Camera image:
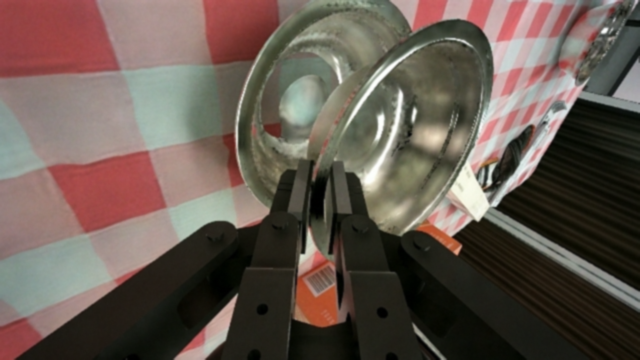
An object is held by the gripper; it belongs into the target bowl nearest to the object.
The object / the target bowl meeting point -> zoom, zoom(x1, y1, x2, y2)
zoom(170, 0, 480, 310)
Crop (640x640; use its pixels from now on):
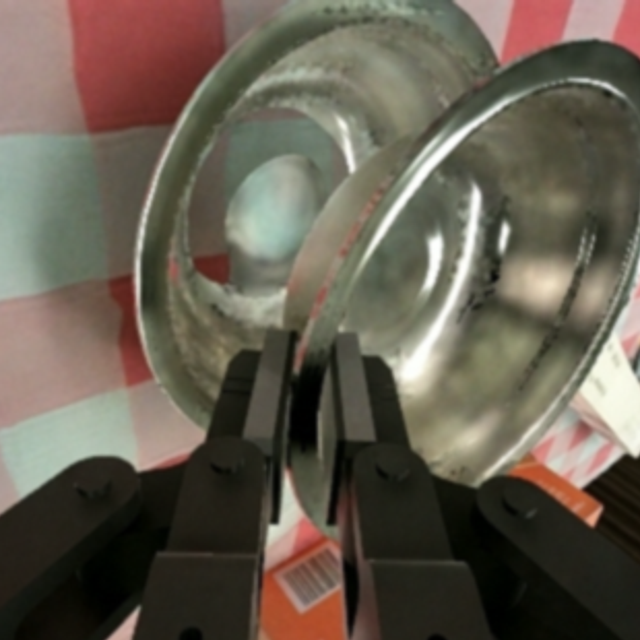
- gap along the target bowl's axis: 0.0016 m

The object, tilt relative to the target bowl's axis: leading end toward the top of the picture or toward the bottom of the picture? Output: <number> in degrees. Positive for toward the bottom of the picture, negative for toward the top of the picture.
0
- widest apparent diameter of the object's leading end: 241 px
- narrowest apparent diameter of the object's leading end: 150 px

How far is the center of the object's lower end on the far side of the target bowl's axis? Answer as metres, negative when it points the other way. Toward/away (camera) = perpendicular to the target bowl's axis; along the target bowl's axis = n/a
+0.0138
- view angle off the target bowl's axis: 48°
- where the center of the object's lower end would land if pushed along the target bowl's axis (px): [383, 275]
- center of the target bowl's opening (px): [357, 261]
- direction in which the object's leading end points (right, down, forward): [-0.59, -0.48, 0.65]
